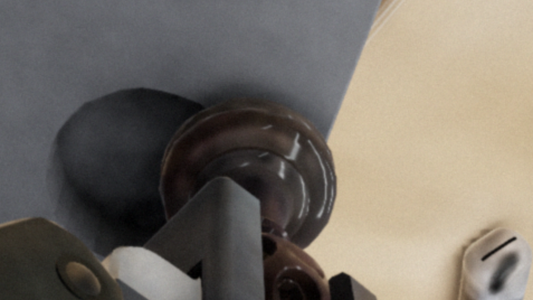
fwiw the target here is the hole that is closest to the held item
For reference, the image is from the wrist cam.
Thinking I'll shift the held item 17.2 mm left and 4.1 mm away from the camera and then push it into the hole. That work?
Yes. It's already straight, so go ahead.
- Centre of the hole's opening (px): [143, 180]
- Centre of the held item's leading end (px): [247, 173]
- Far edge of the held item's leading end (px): [240, 248]
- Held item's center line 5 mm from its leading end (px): [247, 187]
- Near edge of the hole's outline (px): [148, 86]
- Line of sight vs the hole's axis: 25.9 deg
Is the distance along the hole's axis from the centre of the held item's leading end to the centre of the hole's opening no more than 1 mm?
No
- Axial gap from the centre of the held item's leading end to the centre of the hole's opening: 3.0 mm
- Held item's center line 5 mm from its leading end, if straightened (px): [247, 186]
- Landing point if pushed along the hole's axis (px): [247, 166]
